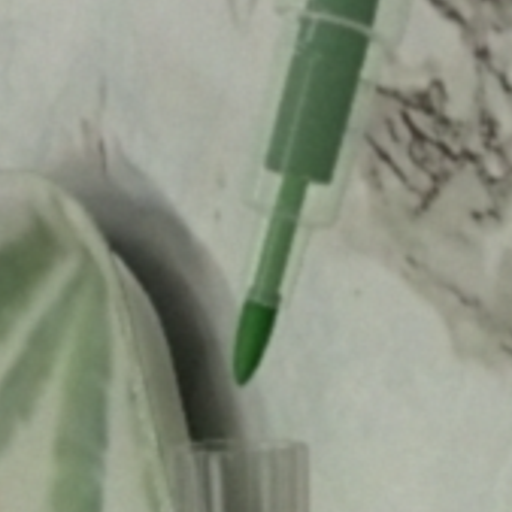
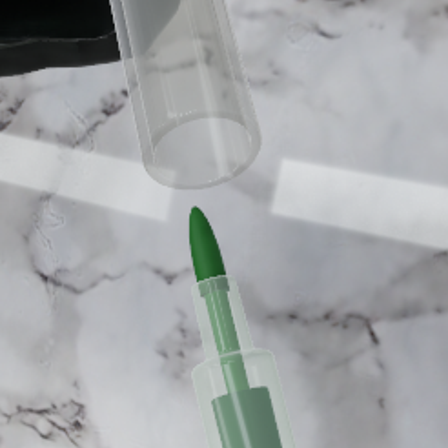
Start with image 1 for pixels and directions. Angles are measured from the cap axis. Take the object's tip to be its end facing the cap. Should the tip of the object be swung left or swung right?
It should be swung right.
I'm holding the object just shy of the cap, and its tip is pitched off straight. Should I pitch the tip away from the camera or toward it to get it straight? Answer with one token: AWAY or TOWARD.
AWAY
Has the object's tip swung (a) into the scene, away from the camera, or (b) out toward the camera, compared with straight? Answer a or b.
b
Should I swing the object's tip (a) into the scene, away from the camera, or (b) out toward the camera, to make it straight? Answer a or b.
a
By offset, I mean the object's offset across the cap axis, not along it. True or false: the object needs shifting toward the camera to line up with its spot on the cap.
False
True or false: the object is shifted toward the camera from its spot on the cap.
True
